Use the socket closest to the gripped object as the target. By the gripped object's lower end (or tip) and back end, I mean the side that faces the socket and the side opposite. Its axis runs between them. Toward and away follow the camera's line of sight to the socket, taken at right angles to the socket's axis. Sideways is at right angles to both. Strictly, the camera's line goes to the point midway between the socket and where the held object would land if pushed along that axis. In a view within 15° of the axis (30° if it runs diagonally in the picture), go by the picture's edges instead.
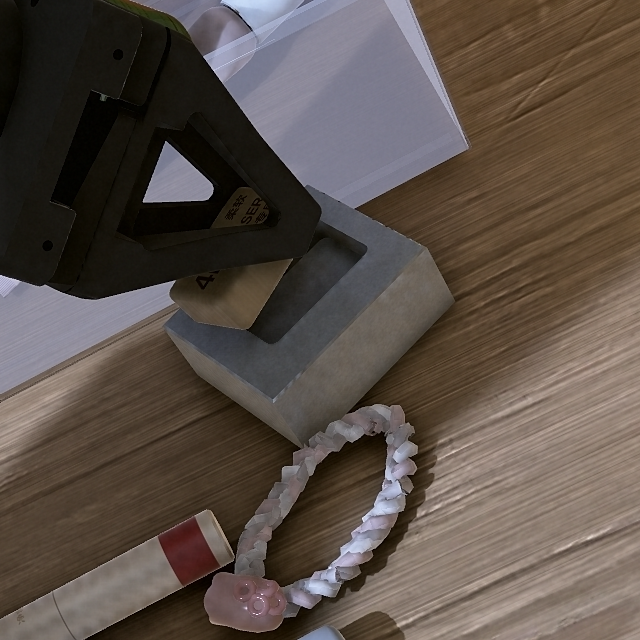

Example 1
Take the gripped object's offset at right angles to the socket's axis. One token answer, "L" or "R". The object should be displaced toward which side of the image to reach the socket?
R
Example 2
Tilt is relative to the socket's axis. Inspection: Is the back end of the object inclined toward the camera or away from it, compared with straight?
The back end is inclined 8° away from the camera.
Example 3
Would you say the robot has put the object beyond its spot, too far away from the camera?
No
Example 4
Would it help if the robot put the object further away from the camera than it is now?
Yes
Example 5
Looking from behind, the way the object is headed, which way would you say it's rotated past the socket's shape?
Counterclockwise.
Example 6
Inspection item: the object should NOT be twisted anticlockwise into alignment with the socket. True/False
True
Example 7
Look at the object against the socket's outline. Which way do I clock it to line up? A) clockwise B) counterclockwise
A
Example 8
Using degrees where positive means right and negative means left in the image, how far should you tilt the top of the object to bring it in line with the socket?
11°
